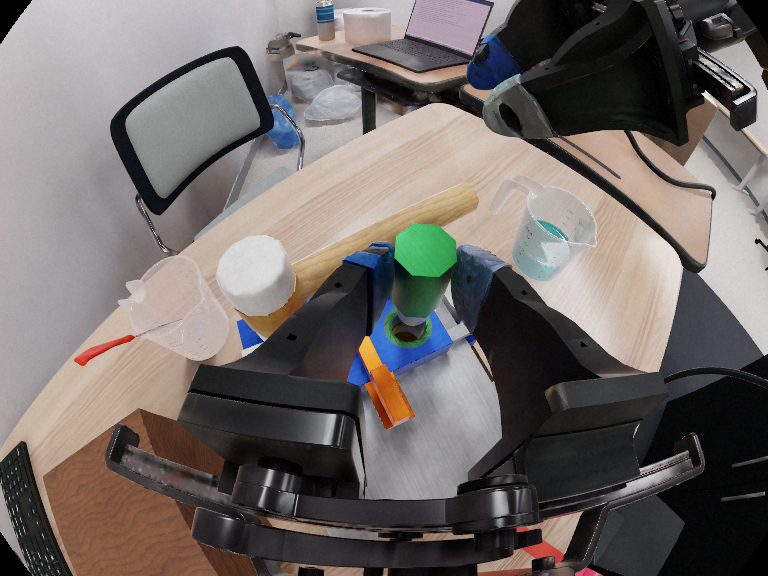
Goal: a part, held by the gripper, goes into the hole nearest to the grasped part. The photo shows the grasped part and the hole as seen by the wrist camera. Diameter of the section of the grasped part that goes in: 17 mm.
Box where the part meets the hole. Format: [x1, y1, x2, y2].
[320, 220, 480, 380]
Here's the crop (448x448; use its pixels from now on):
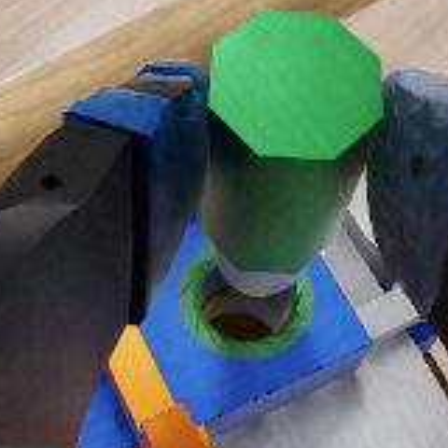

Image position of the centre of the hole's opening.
[246, 295]

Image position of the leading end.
[258, 261]

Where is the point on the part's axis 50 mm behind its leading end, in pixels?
[285, 133]

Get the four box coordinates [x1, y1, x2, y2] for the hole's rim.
[196, 251, 295, 342]

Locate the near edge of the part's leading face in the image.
[252, 298]

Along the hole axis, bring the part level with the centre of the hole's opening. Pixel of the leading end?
[254, 282]

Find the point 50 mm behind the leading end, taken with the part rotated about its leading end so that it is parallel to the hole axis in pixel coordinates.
[286, 103]

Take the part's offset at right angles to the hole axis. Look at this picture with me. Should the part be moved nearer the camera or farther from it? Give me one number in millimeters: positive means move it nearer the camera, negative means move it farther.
+3.1 mm

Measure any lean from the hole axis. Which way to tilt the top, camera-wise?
Away from the camera.
